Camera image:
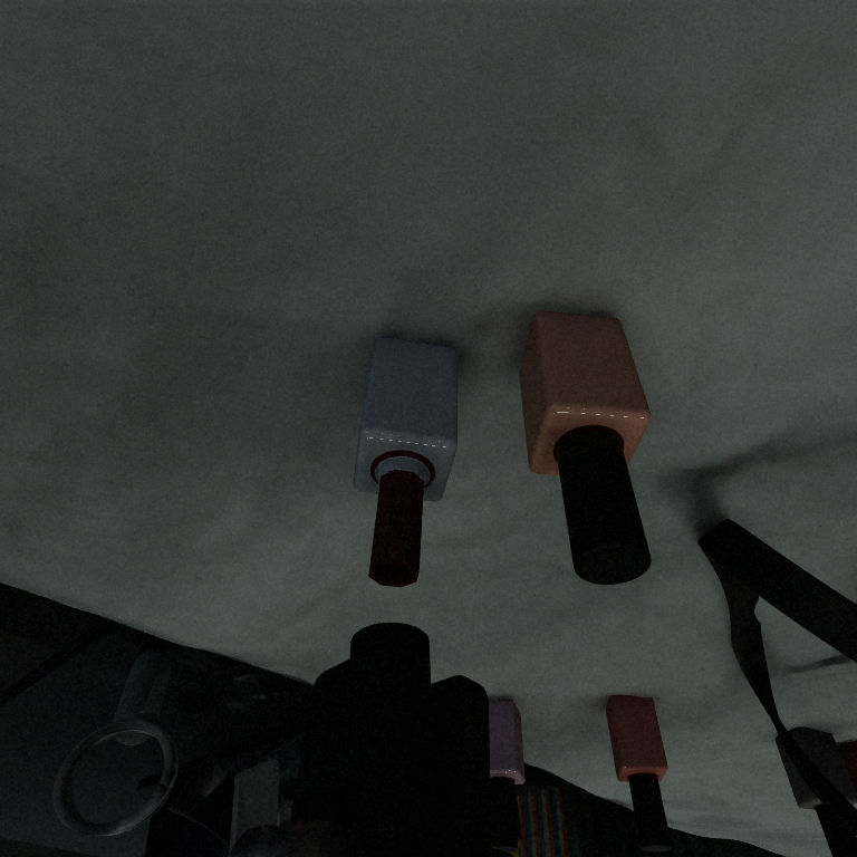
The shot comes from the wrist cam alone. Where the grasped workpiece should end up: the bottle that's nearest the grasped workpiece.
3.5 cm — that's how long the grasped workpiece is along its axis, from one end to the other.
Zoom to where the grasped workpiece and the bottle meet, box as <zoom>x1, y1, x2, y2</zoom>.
<zoom>330, 500, 550, 720</zoom>
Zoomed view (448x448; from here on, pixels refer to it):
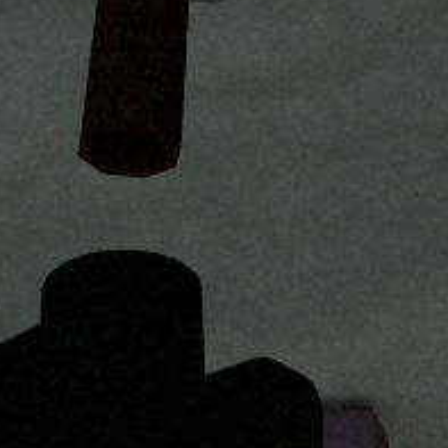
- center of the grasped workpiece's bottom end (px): (122, 288)
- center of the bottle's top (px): (129, 151)
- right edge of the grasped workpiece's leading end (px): (201, 289)
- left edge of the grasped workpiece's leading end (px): (41, 287)
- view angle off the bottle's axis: 59 degrees
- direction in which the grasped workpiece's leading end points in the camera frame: [-0.04, -0.69, 0.73]
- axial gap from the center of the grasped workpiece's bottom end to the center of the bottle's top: 19 mm
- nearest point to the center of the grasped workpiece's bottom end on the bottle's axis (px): (116, 304)
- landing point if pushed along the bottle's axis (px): (135, 133)
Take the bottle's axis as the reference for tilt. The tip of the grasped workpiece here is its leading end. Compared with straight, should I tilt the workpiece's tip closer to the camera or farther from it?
Closer to the camera.
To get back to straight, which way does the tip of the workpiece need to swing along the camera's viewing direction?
Toward the camera
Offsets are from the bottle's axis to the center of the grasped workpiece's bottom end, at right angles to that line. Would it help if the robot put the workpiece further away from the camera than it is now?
Yes
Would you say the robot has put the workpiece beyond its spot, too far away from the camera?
No
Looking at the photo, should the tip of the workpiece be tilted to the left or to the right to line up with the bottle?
To the right.
